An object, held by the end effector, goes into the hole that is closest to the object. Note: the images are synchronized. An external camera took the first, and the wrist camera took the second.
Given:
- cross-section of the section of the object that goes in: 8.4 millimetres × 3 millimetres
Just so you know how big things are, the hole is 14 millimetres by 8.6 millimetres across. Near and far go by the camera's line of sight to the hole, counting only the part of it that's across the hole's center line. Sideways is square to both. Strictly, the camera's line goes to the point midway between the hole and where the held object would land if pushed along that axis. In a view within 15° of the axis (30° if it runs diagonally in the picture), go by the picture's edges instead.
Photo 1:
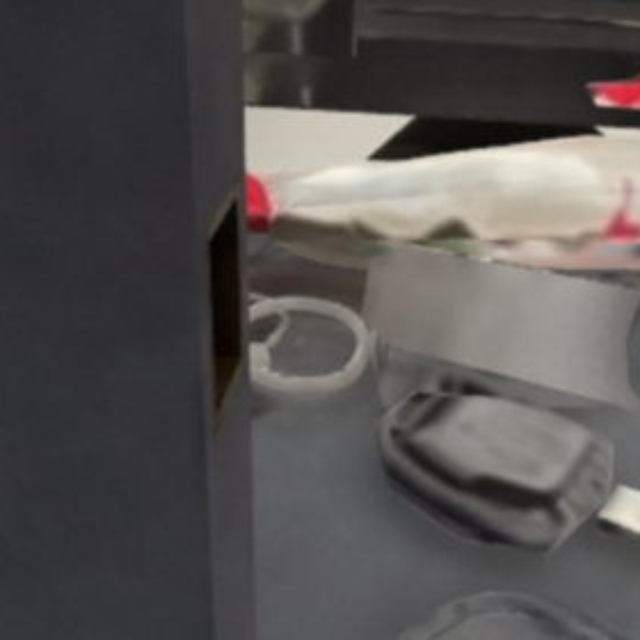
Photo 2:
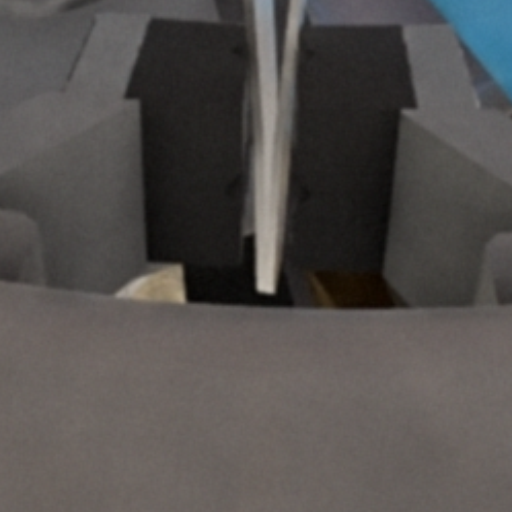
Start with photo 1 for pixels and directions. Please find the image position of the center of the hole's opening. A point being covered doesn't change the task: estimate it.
[226, 305]
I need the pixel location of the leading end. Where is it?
[370, 287]
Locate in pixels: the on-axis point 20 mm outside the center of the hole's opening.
[497, 326]
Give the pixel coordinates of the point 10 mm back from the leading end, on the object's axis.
[486, 313]
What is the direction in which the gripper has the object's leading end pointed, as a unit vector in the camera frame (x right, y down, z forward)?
[-0.88, -0.20, 0.43]
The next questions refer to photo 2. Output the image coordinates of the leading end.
[270, 275]
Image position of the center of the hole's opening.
[355, 300]
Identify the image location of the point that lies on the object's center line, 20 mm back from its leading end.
[273, 169]
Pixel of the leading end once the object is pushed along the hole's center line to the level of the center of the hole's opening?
[300, 314]
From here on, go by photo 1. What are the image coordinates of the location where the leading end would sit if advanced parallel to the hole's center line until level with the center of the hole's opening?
[247, 278]
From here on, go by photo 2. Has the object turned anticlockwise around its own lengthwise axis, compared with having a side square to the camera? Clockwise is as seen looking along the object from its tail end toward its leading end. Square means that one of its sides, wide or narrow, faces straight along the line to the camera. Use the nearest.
No
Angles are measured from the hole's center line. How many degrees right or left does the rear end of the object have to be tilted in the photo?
21° left.
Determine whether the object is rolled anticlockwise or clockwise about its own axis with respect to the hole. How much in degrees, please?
21° clockwise
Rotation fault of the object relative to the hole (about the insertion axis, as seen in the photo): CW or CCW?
CW
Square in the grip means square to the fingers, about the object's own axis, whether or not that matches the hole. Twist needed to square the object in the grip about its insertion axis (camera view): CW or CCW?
CCW
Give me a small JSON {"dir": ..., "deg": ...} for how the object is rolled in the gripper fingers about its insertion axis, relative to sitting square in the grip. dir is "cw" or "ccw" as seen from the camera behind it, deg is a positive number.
{"dir": "cw", "deg": 7}
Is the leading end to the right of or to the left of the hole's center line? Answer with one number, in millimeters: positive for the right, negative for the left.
-7
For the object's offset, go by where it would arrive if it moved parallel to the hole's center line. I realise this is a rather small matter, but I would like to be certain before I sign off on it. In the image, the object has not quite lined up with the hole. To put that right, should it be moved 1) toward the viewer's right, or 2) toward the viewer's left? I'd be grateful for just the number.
1
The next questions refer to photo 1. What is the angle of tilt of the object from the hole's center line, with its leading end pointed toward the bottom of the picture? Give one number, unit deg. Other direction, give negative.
-8
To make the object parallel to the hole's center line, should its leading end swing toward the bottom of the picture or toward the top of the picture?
Down
